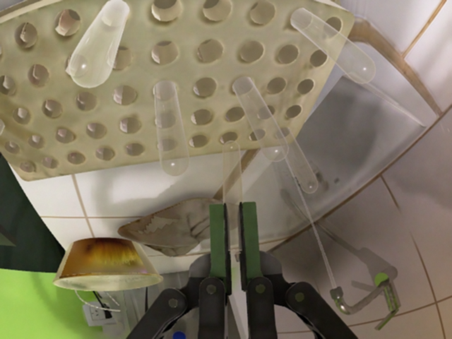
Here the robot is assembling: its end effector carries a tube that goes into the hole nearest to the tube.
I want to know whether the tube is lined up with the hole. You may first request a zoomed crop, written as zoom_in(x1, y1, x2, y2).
zoom_in(200, 120, 300, 220)
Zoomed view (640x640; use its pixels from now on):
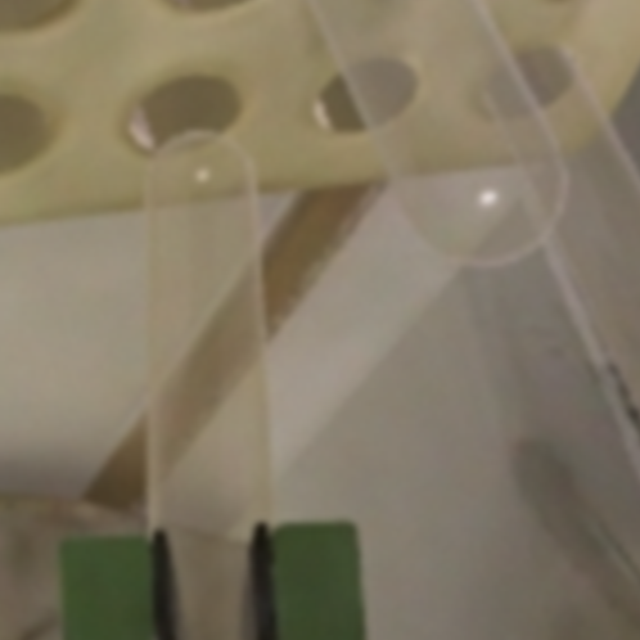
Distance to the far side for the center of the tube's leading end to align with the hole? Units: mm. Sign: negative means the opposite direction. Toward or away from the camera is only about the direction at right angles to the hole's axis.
-0.3
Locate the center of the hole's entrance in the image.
[186, 114]
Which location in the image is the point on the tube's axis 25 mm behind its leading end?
[206, 348]
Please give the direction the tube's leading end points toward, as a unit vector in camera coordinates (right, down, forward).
[-0.01, -0.85, 0.52]
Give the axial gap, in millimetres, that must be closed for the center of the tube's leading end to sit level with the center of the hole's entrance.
4.0 mm
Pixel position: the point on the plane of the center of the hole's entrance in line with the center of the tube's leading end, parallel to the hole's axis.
[189, 115]
